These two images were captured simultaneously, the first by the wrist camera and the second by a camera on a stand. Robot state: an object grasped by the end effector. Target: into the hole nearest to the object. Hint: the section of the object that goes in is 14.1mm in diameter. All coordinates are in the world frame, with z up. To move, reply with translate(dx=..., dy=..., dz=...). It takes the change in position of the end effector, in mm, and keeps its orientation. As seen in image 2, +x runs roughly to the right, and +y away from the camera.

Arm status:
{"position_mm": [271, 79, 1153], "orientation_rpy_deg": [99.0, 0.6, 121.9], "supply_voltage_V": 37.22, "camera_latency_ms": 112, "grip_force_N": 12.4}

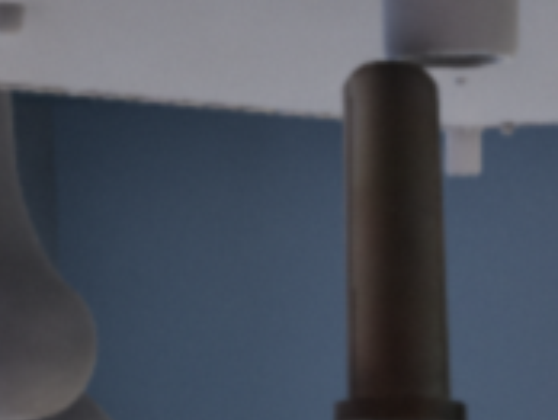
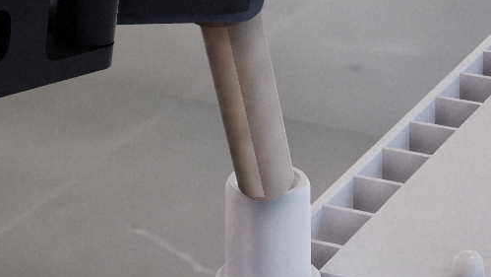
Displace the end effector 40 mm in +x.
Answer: translate(dx=40, dy=0, dz=0)
